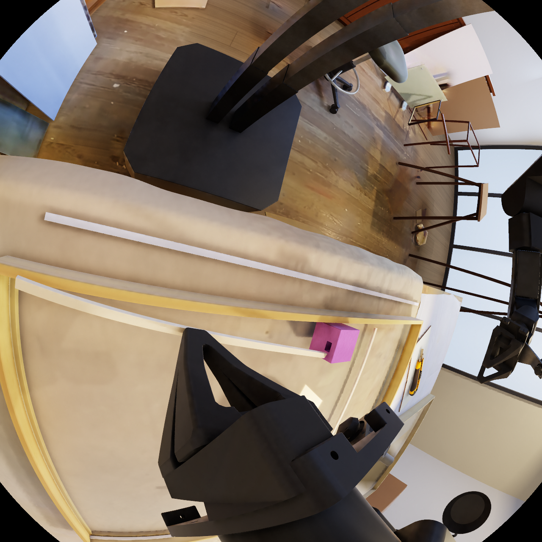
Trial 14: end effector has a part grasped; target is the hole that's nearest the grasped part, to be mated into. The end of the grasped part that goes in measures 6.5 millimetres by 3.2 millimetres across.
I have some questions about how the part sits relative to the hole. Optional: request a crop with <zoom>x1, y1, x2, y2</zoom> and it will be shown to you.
<zoom>280, 300, 380, 400</zoom>
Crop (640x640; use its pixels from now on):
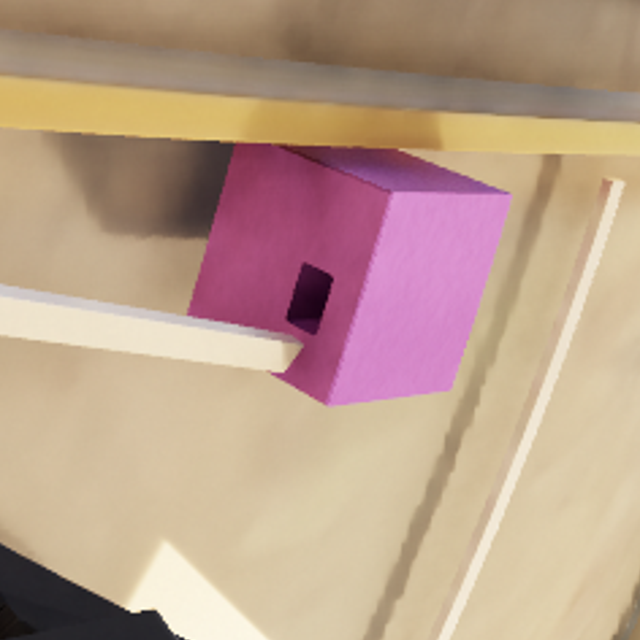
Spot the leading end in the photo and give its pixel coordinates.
(287, 353)
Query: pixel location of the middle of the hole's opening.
(309, 298)
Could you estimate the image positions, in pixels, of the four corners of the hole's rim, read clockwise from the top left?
(302, 260), (334, 276), (316, 337), (284, 320)
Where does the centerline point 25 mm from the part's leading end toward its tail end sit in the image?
(202, 345)
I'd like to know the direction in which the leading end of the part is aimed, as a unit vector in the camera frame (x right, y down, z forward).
[0.68, 0.32, 0.66]
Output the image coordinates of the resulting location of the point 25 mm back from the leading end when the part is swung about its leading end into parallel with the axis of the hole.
(176, 361)
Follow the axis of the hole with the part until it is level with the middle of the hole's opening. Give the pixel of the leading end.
(301, 352)
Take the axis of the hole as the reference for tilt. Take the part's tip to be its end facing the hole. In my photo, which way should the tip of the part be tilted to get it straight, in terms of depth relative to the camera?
Toward the camera
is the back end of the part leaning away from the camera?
no
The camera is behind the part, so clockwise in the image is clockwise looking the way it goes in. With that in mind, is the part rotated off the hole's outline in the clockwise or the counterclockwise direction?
It's rotated off in the clockwise direction.
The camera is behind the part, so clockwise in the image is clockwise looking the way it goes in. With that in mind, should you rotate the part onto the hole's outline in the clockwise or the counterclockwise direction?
Rotate it in the counterclockwise direction.
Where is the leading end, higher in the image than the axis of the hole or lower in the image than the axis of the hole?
lower
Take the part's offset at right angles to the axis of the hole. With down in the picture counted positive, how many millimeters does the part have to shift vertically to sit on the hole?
-8.9 mm
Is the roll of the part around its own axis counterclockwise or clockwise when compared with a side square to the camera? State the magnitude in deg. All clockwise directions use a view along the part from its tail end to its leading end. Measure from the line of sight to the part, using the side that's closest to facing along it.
33° clockwise
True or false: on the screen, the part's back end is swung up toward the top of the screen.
True
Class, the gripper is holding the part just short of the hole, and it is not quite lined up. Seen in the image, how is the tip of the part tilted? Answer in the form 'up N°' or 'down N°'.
down 5°
